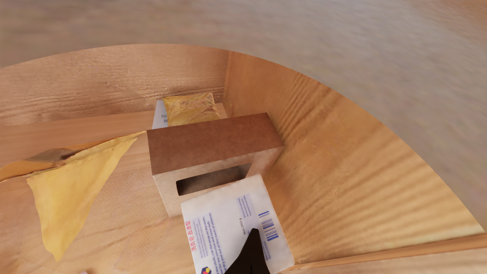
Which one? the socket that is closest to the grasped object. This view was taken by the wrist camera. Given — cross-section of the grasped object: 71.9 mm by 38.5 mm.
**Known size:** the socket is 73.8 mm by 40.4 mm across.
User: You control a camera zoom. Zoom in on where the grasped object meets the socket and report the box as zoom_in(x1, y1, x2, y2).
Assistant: zoom_in(130, 94, 310, 274)
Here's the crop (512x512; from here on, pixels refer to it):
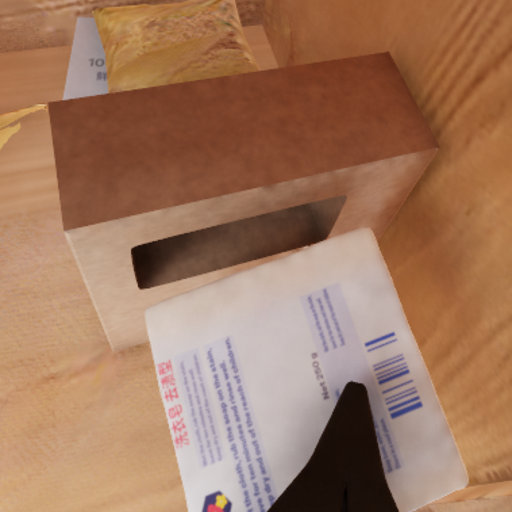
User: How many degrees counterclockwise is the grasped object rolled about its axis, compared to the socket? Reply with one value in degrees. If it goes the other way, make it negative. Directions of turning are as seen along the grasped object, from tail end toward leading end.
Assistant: +16
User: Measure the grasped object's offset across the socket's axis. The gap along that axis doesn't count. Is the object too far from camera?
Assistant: No
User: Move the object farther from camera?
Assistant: Yes
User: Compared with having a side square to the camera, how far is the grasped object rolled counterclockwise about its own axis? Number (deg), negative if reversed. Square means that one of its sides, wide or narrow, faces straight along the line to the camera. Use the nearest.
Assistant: +4
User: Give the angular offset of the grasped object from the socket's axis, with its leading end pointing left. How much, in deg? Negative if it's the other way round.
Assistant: +1
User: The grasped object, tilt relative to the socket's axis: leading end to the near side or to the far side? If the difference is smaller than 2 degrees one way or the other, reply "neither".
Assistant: near side
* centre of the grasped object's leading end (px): (263,271)
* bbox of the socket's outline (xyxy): [128, 193, 349, 291]
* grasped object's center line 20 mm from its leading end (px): (283,332)
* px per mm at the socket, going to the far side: 1.0
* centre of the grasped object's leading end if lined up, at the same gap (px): (254,285)
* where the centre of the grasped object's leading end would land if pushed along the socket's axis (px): (250,227)
